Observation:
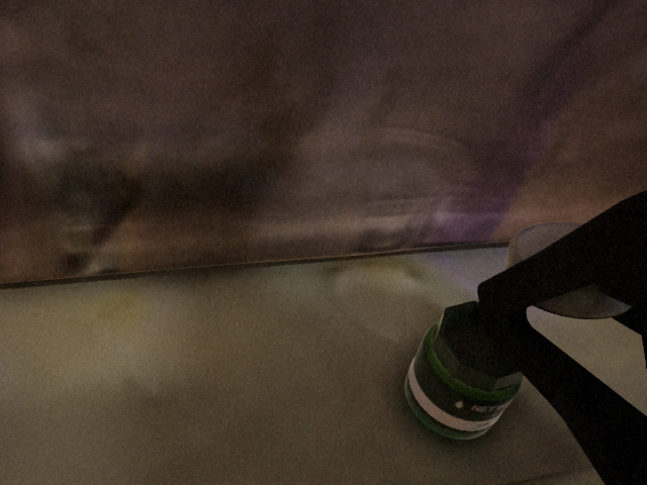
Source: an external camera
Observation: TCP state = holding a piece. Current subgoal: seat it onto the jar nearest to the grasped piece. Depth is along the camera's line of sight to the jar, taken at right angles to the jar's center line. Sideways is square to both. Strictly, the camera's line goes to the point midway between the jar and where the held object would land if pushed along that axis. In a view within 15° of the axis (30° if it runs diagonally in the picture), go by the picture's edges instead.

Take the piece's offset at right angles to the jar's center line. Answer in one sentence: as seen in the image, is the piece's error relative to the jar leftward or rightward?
Its error is rightward.

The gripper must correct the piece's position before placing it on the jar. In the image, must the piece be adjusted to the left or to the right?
To the left

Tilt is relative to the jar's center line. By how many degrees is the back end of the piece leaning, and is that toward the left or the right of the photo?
17°, toward the left.

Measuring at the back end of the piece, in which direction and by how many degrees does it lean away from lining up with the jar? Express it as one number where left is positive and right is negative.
+17°

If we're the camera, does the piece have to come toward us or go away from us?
toward us

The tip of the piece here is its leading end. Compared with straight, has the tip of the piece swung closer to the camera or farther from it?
closer

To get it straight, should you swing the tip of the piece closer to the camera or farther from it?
farther

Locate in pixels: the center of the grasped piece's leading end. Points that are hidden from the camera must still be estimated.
(568, 281)

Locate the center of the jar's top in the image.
(485, 337)

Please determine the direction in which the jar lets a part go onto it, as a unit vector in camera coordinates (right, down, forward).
[-0.18, 0.73, 0.66]

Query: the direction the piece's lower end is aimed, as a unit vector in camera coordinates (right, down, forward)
[0.04, 0.86, 0.50]

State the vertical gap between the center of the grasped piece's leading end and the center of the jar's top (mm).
21.0

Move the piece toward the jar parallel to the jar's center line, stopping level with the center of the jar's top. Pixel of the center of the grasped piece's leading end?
(534, 333)
